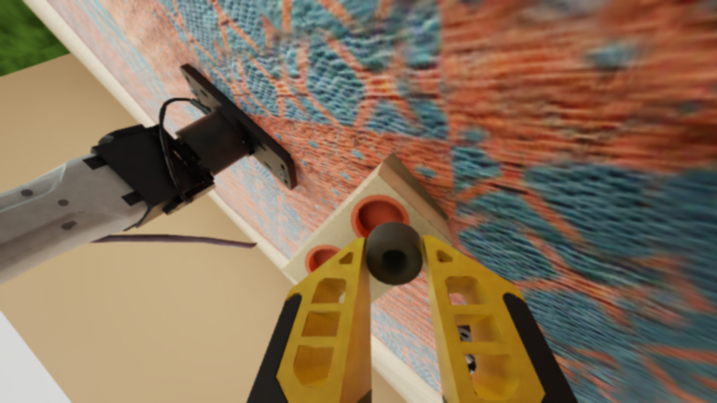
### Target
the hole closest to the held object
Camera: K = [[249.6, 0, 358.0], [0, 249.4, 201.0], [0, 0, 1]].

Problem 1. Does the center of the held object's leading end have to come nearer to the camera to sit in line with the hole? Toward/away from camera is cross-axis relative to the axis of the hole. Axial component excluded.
no

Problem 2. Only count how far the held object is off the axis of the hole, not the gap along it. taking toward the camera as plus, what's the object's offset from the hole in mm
+2 mm

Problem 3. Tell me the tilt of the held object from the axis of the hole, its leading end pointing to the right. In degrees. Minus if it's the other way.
-3

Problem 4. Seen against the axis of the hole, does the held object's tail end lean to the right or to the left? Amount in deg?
3° right

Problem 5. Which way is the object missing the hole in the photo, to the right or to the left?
It's missing it to the right.
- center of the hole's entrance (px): (379,222)
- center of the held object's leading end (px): (394,245)
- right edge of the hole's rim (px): (403,226)
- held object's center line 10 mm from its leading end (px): (394,258)
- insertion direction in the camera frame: [0.18, -0.37, 0.91]
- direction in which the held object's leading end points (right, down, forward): [0.13, -0.34, 0.93]
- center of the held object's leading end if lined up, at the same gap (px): (373,245)
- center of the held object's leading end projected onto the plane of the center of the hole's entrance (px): (396,222)
